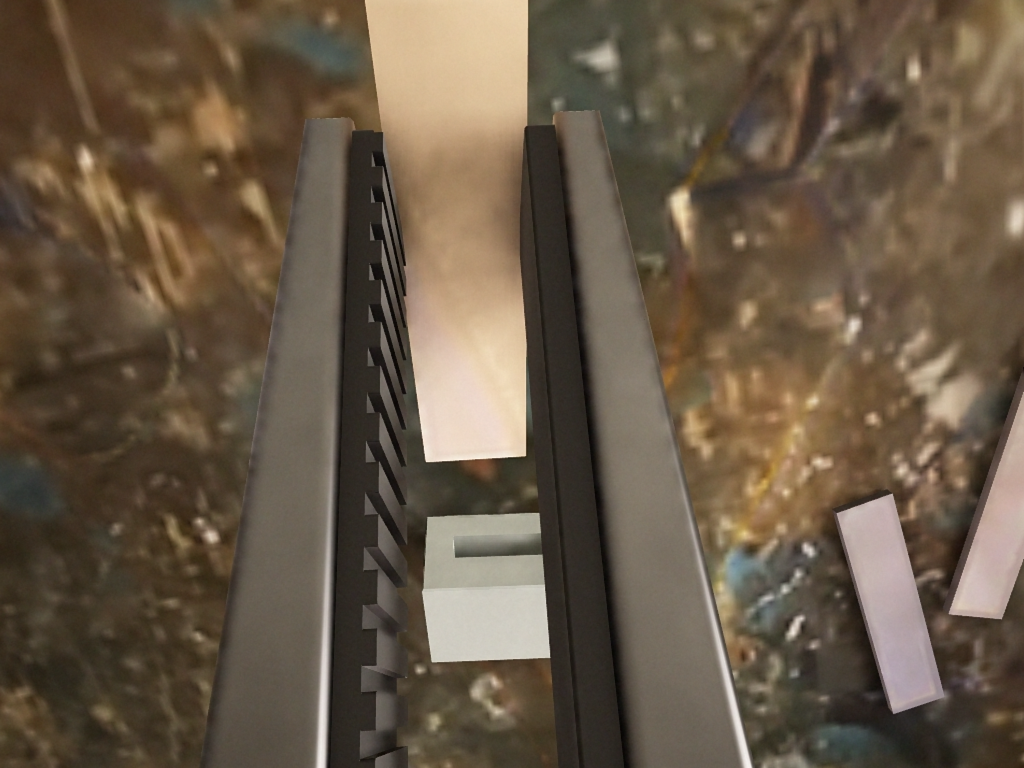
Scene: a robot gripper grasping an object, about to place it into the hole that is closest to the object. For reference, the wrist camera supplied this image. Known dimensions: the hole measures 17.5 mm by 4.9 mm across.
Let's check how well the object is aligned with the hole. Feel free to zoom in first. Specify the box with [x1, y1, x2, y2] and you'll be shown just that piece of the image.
[180, 100, 810, 730]
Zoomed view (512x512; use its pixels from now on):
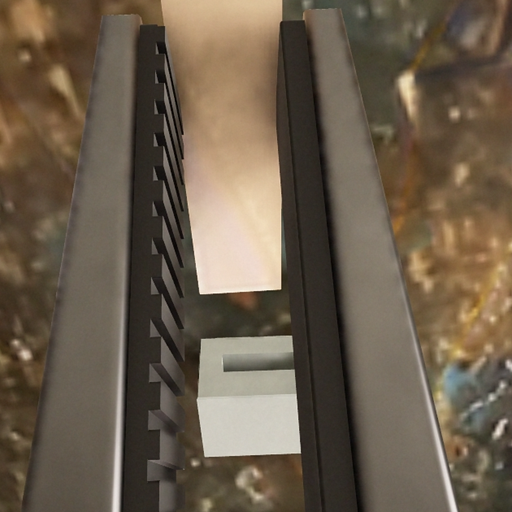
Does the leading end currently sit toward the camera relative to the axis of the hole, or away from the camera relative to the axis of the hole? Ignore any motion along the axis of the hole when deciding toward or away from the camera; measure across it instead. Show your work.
Leading end at (240, 287), hole at (260, 361)
Gap along the axis ≈ 31.4 mm
Pushed straight in, it lands at (244, 386)
Its miss has a component of 23.5 px toward the camera
Scale that way ≈ 3.68 px/mm
Offset = 23.5 / 3.68 = 6.4 mm
=> Toward
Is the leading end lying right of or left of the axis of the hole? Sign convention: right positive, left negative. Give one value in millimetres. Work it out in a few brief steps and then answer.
Leading end at (240, 287), hole at (260, 361)
Gap along the axis ≈ 31.4 mm
Pushed straight in, it lands at (244, 386)
Its miss has a component of 16.1 px left
Scale that way ≈ 4.43 px/mm
Offset = 16.1 / 4.43 = 3.6 mm
=> -3.6
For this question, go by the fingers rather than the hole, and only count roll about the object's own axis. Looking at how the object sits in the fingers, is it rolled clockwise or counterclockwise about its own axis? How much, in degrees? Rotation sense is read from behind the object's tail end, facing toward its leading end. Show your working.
Across its leading end, its midline runs from (199, 290) to (280, 284)
Square in the fingers, that would run from (199, 289) to (280, 285)
So it's rolled about 2° counterclockwise
=> 2 degrees counterclockwise
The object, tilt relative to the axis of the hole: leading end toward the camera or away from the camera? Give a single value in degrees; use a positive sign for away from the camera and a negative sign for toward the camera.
0
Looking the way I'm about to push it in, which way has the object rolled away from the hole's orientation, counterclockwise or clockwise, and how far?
Counterclockwise, 3°.
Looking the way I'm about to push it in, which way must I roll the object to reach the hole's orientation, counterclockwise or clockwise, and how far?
Clockwise, 3°.
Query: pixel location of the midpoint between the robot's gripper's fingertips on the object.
(227, 85)
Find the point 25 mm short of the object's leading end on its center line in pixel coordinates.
(234, 178)
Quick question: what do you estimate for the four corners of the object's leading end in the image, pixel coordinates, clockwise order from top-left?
(199, 285), (279, 279), (280, 289), (199, 295)
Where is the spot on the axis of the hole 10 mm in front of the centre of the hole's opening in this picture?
(259, 333)
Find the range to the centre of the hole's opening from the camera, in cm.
14.2 cm
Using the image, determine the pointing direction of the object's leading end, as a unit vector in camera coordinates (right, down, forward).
[0.01, 0.76, 0.65]
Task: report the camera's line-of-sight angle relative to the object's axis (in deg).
44
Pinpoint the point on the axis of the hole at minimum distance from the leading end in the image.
(258, 263)
